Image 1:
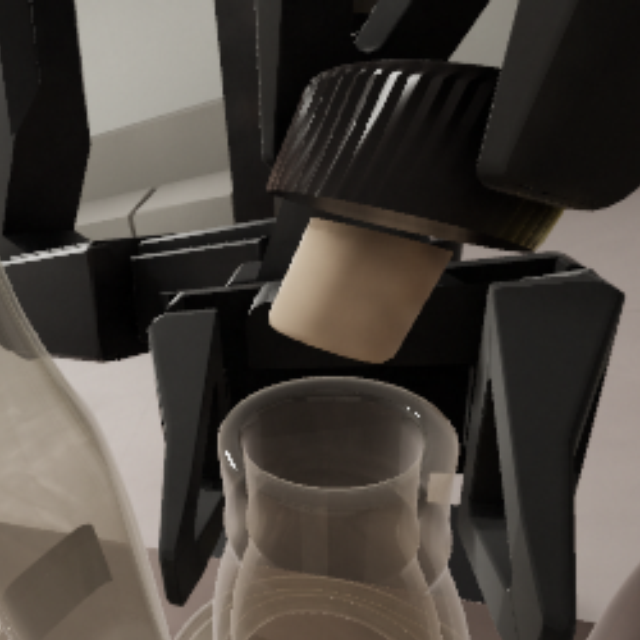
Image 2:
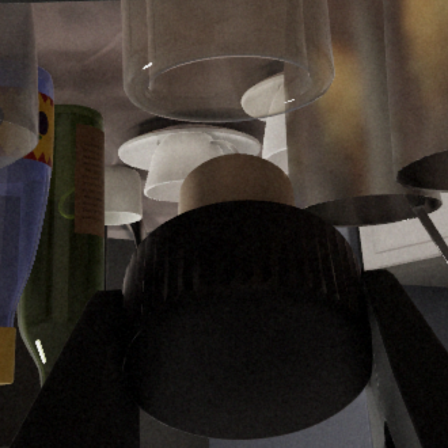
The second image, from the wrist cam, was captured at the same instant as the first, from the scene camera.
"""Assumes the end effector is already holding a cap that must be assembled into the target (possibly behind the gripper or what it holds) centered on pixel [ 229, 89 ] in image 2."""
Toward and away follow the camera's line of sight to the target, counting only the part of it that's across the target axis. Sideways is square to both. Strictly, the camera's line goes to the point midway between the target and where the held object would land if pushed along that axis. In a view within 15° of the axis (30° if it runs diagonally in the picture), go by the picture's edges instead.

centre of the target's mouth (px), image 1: (325, 431)
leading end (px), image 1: (324, 341)
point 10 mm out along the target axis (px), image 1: (324, 373)
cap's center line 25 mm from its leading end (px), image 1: (433, 126)
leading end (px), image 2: (235, 192)
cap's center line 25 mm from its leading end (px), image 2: (247, 354)
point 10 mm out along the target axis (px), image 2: (234, 157)
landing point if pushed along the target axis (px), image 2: (229, 88)
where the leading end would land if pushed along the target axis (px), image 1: (325, 430)
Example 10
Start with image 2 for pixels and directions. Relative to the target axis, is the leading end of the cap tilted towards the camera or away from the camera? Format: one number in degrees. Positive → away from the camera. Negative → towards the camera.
31.6
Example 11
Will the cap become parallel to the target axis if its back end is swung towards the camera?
no
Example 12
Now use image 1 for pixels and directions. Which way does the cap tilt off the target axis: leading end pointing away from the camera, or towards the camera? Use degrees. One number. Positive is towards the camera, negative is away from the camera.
20.2
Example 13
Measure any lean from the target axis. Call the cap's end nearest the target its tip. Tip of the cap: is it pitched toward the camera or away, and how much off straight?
Toward, 20.2°
